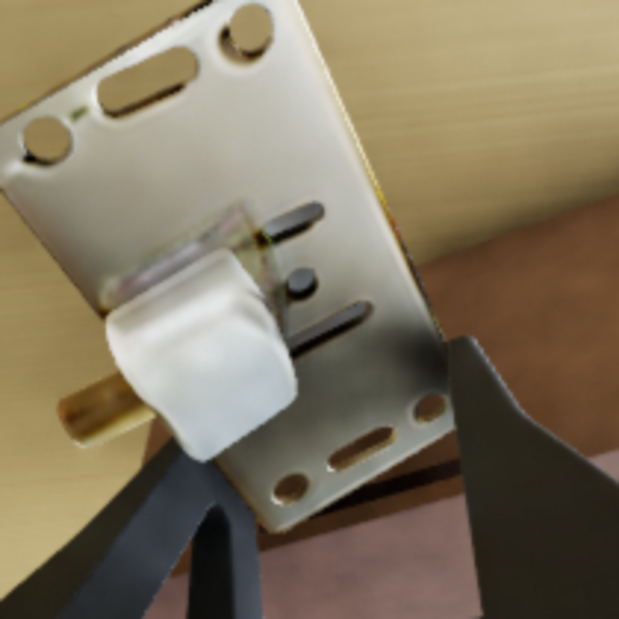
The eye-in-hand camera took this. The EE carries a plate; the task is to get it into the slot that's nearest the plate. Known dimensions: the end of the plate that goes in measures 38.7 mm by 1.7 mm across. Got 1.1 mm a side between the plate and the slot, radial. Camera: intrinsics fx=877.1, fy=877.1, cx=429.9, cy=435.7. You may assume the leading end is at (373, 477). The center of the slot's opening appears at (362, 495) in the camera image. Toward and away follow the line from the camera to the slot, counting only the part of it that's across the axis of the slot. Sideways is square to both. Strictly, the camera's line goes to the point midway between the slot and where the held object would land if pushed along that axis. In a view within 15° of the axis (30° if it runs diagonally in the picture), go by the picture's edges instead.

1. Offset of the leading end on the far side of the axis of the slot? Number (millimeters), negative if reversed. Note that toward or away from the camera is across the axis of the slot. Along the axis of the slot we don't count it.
-8
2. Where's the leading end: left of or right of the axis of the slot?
Right
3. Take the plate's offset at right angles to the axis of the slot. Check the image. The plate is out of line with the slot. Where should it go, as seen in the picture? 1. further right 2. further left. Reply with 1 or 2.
2
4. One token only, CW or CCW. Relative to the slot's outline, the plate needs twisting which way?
CW
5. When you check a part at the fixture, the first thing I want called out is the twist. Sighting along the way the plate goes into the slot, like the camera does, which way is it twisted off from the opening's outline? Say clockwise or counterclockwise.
counterclockwise
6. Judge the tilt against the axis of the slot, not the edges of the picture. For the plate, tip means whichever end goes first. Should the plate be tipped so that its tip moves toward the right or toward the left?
Its tip should move toward the right.
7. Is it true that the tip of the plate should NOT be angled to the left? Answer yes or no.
yes
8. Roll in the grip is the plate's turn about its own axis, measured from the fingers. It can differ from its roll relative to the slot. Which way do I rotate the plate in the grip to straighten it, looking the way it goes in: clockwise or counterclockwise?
clockwise
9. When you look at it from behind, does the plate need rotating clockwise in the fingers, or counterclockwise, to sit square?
clockwise
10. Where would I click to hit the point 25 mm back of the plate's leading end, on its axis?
(311, 368)
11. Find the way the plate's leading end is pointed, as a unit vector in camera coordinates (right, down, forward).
[0.30, 0.65, 0.70]
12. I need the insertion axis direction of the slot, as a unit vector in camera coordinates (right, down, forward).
[0.36, 0.61, 0.70]
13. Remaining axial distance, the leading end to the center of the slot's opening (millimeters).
10 mm
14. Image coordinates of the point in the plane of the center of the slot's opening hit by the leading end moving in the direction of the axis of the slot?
(397, 511)
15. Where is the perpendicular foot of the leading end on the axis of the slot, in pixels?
(337, 461)
